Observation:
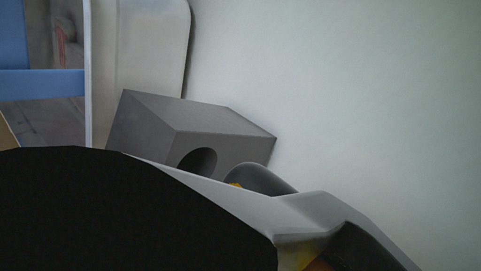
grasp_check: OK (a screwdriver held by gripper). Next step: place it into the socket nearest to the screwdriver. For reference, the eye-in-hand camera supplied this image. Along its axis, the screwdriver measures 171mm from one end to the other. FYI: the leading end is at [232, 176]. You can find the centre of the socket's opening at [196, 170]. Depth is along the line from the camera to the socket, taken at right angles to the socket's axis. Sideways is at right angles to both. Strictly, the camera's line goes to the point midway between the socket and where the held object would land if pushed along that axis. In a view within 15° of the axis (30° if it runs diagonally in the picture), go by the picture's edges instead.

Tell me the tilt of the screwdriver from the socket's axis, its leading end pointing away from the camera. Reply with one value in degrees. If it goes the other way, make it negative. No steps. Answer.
-7
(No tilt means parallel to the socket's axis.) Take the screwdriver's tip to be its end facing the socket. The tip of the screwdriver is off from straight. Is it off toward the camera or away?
toward
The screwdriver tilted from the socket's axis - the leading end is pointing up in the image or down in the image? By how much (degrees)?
4° up
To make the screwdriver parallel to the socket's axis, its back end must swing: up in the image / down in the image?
Up
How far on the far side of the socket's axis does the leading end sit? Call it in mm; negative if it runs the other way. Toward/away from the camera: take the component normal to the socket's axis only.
-13.0
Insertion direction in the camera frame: [-0.68, -0.46, 0.57]
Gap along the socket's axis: 21.0 mm
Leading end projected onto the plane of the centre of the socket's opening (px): [188, 140]
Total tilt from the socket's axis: 8°
